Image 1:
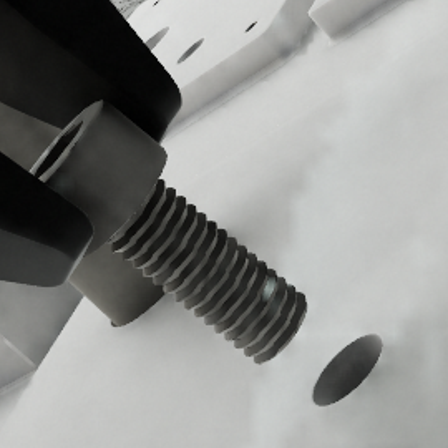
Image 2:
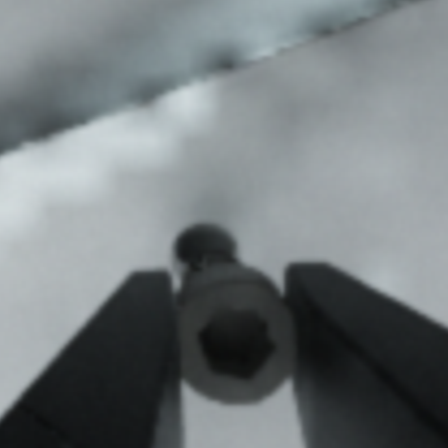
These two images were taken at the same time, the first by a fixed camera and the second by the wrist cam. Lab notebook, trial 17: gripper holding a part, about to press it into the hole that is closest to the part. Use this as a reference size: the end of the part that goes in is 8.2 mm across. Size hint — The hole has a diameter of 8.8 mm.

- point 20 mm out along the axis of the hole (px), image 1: (208, 233)
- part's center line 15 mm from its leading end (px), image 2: (223, 309)
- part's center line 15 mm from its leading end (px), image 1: (166, 238)
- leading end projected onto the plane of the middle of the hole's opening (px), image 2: (212, 272)
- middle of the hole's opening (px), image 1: (346, 368)
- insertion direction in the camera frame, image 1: [0.64, 0.69, 0.34]
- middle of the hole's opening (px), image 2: (205, 256)
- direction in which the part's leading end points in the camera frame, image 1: [0.71, 0.63, 0.33]
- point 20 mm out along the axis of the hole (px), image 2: (204, 280)
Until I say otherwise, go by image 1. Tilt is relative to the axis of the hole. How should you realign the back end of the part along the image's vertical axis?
Tilt it up
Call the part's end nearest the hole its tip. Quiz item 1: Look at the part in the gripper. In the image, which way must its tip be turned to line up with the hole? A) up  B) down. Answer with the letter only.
B
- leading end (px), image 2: (212, 280)
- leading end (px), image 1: (282, 330)
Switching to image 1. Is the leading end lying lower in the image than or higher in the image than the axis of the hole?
lower
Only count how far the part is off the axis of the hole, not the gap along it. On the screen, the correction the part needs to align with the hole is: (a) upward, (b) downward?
(a) upward
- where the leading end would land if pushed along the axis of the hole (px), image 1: (330, 377)
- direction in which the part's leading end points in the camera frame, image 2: [0.03, -0.03, 1.00]
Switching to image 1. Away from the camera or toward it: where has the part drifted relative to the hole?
Away from it
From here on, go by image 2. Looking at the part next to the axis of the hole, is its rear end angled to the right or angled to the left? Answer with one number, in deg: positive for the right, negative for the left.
4
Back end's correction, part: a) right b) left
b
